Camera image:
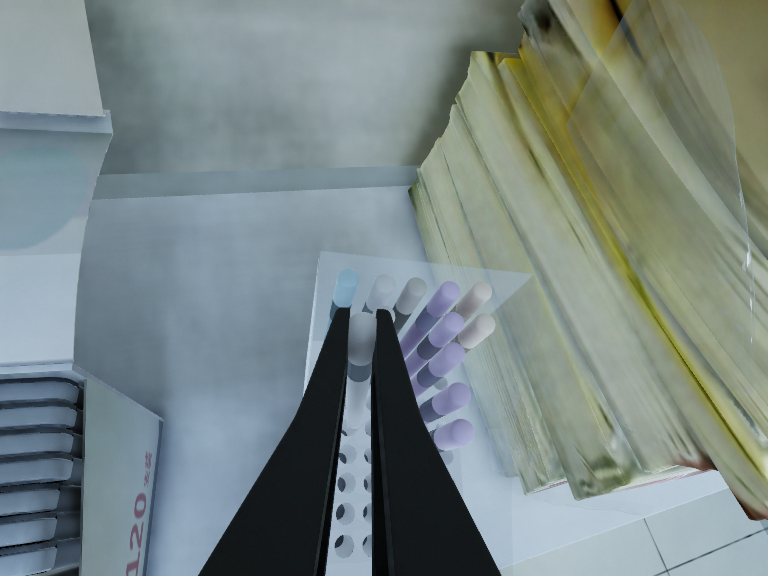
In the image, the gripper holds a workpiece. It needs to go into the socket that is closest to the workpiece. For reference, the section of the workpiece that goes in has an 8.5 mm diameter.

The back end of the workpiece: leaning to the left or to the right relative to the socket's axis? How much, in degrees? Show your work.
Bottom at (354, 421)
50 mm back along its center line: (356, 401)
If it were straight, that would be at (370, 402)
The difference has a component of 14.0 px to the left
At about 2.25 px/mm, that's 14.0 / 2.25 = 6.2 mm
Its back end leans asin(6.2 / 50) = 7° that way, so its bottom points to the right
Answer: Left, 7°

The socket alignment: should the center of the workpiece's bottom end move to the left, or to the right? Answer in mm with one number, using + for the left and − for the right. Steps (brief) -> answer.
Bottom at (354, 421), socket at (348, 427)
Gap along the axis ≈ 2.0 mm
Pushed straight in, it lands at (353, 421)
Its miss has a component of 4.9 px to the right
Scale that way ≈ 1.81 px/mm
Offset = 4.9 / 1.81 = 2.7 mm
Answer: 2.7

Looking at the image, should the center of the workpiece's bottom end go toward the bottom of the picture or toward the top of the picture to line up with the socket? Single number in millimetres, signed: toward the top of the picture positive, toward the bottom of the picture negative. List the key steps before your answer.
Bottom at (354, 421), socket at (348, 427)
Gap along the axis ≈ 2.0 mm
Pushed straight in, it lands at (353, 421)
Its miss has a component of 5.6 px toward the top of the picture
Scale that way ≈ 1.9 px/mm
Offset = 5.6 / 1.9 = 2.9 mm
Answer: -2.9

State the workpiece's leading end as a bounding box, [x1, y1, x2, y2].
[346, 413, 362, 429]

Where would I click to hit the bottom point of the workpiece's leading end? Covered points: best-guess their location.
(354, 429)

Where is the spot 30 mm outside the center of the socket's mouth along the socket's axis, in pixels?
(356, 417)

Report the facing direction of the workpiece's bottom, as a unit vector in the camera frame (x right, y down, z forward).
[-0.08, 0.47, 0.88]
